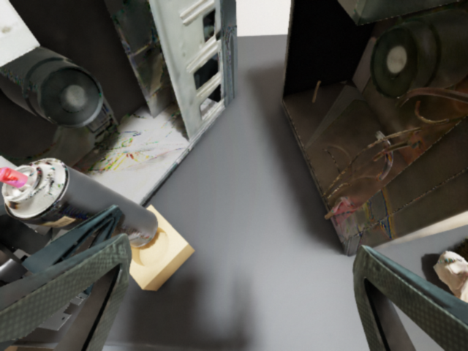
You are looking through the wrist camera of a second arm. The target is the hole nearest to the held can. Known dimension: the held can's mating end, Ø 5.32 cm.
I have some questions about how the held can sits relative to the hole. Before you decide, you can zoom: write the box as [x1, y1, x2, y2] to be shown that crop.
[0, 110, 200, 310]
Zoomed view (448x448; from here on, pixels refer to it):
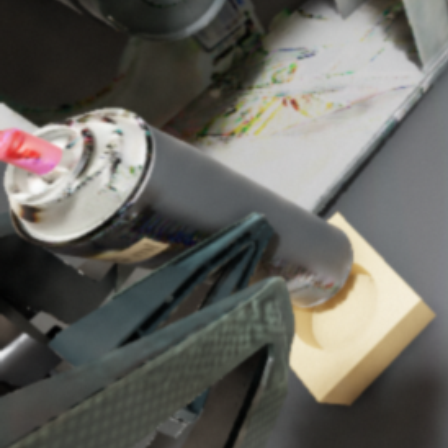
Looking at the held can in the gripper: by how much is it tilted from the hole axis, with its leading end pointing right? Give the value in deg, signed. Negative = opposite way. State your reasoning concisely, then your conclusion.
Leading end at (314, 264)
50 mm back along its center line: (267, 246)
If it were straight, that would be at (279, 239)
The difference has a component of 11.2 px left
At about 1.81 px/mm, that's 11.2 / 1.81 = 6.2 mm
Its back end leans asin(6.2 / 50) = 7° that way, so its leading end points right
Final answer: 7
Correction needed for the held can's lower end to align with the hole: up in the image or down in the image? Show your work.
Leading end at (314, 264), hole at (334, 303)
Gap along the axis ≈ 7.1 mm
Pushed straight in, it lands at (318, 267)
Its miss has a component of 37.1 px up in the image
Scale that way ≈ 1.61 px/mm
Offset = 37.1 / 1.61 = 23.0 mm
Final answer: down
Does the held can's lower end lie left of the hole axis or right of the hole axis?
left
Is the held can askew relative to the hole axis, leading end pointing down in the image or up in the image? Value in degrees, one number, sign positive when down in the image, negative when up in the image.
-4
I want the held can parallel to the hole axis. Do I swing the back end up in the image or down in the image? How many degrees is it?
up, 4°
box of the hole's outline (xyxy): [290, 260, 377, 349]
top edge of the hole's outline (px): (341, 260)
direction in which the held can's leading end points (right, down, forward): [0.14, 0.40, 0.91]
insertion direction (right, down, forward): [0.02, 0.47, 0.88]
